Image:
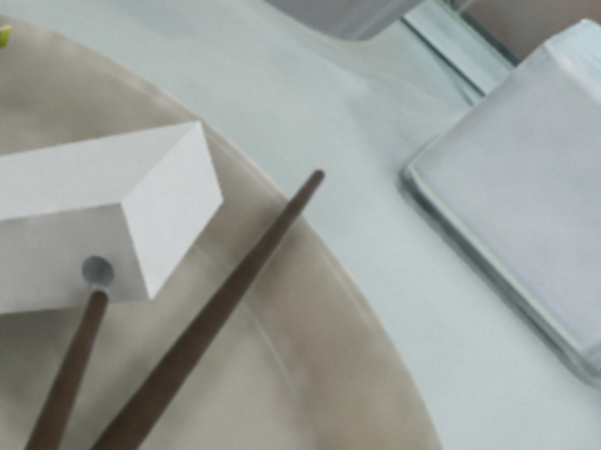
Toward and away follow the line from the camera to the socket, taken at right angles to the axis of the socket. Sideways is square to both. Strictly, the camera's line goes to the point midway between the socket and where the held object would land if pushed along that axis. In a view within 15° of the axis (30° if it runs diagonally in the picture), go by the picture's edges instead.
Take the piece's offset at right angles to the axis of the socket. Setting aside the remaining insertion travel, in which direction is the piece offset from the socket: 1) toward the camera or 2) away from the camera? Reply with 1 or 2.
2
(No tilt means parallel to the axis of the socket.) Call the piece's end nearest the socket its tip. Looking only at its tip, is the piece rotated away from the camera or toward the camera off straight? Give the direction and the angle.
Away from the camera, 7.2°
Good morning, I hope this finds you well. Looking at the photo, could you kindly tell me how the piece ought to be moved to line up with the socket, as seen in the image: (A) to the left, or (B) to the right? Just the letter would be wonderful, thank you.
A
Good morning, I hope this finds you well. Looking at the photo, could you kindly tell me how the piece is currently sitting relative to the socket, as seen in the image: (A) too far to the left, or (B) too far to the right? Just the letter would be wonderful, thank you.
B
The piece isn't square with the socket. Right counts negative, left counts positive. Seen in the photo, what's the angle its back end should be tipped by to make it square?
9.6°
